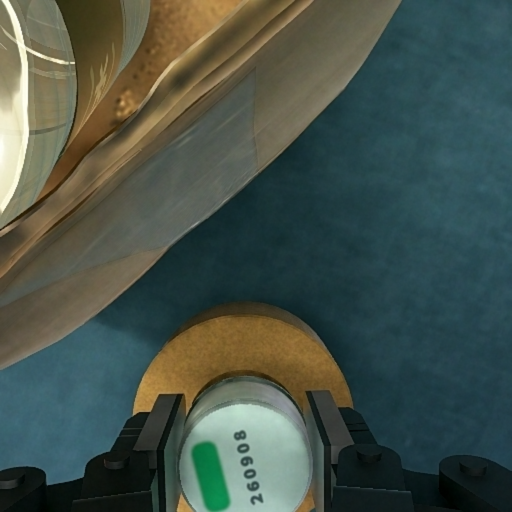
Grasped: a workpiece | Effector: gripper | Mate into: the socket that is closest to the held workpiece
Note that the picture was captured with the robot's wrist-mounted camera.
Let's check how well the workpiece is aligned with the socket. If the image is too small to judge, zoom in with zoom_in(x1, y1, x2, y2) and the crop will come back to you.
zoom_in(110, 252, 370, 512)
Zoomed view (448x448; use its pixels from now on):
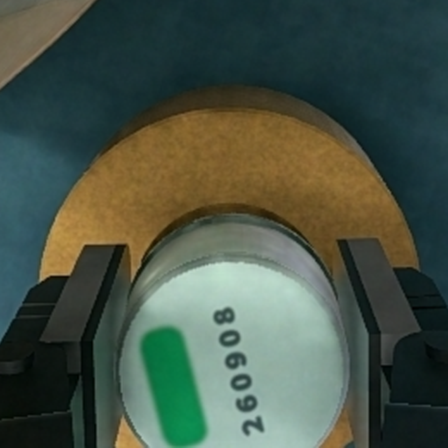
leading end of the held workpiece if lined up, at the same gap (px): (227, 367)
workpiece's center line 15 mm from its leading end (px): (232, 358)
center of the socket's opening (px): (230, 298)
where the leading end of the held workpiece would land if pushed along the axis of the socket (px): (234, 258)
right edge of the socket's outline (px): (327, 301)
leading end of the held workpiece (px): (232, 319)
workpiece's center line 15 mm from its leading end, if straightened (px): (231, 359)
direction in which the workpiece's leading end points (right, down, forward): [-0.01, -0.04, 1.00]
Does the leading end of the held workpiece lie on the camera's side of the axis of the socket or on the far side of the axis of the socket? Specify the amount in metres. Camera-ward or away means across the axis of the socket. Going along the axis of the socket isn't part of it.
0.008 m to the camera's side
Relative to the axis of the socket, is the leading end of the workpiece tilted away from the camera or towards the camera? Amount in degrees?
1° away
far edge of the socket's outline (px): (227, 393)
